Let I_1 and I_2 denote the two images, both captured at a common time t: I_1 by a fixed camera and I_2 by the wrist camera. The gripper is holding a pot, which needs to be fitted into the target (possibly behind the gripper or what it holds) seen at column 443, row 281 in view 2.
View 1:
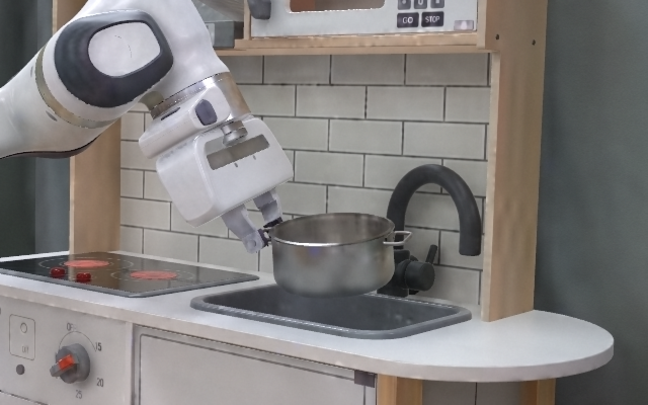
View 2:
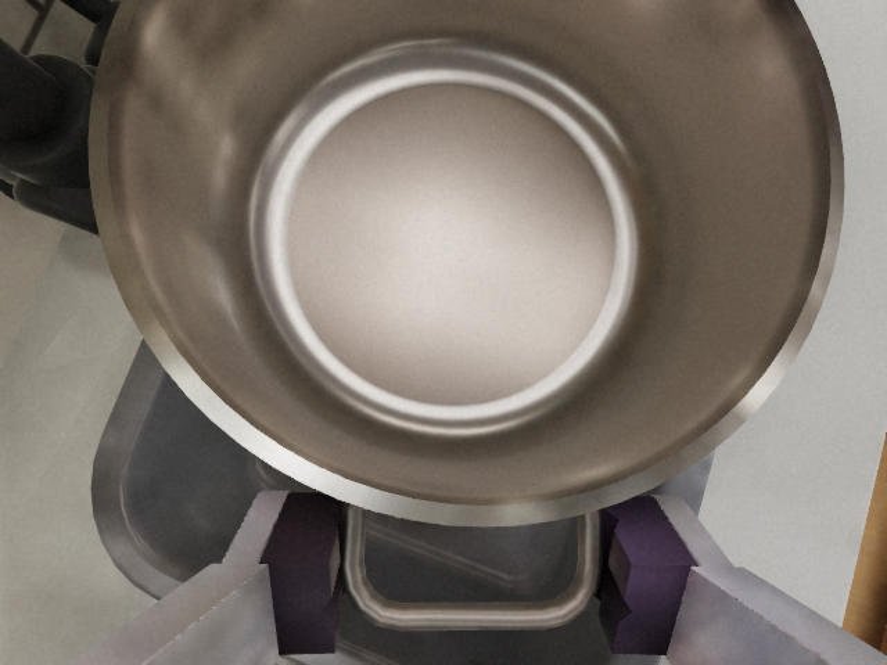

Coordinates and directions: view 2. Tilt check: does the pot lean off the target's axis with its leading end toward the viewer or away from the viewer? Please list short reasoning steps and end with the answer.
Leading end at (454, 239)
50 mm back along its center line: (483, 148)
If it were straight, that would be at (433, 137)
The difference has a component of 22.8 px toward the viewer
At about 5.4 px/mm, that's 22.8 / 5.4 = 4.2 mm
Its top leans asin(4.2 / 50) = 5° that way, so its leading end points away from the viewer
=> away
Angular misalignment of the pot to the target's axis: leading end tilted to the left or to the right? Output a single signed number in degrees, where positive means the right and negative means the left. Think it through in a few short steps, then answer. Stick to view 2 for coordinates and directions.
Leading end at (454, 239)
50 mm back along its center line: (483, 148)
If it were straight, that would be at (433, 137)
The difference has a component of 45.8 px to the right
At about 5.91 px/mm, that's 45.8 / 5.91 = 7.7 mm
Its top leans asin(7.7 / 50) = 9° that way, so its leading end points to the left
=> -9
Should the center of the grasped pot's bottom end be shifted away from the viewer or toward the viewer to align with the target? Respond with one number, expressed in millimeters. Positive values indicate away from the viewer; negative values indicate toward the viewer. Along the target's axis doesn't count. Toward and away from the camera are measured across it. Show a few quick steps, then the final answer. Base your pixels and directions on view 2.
View 2: leading end at (454, 239), target at (443, 281)
View 1: leading end at (334, 282), target at (330, 304)
Let g be the gap along the axis, d the offset away from view 2's camera, and s the offset to the right in view 2
s ≈ 6.4 mm
In view 2 it looks 9.7 mm out along the axis: 0.28 g + 0.96 d - 0.07 s = 9.7
In view 1 it looks 21.4 mm out along the axis: 0.98 g - 0.01 d - 0.18 s = 21.4
Solving: g = 23.1 mm, d = 3.8 mm
=> -3.8
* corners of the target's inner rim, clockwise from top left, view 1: (190, 300), (292, 282), (471, 309), (377, 333)
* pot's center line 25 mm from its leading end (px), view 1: (333, 258)
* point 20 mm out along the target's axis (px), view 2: (437, 262)
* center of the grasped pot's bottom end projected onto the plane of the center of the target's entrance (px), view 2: (459, 264)
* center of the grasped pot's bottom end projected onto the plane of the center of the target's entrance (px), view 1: (334, 306)
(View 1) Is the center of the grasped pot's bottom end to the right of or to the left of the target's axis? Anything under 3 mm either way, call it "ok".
right
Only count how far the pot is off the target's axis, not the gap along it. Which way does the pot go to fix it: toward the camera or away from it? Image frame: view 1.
Away from the camera, 6.6 mm.
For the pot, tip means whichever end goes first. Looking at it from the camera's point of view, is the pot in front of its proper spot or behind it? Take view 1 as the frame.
front
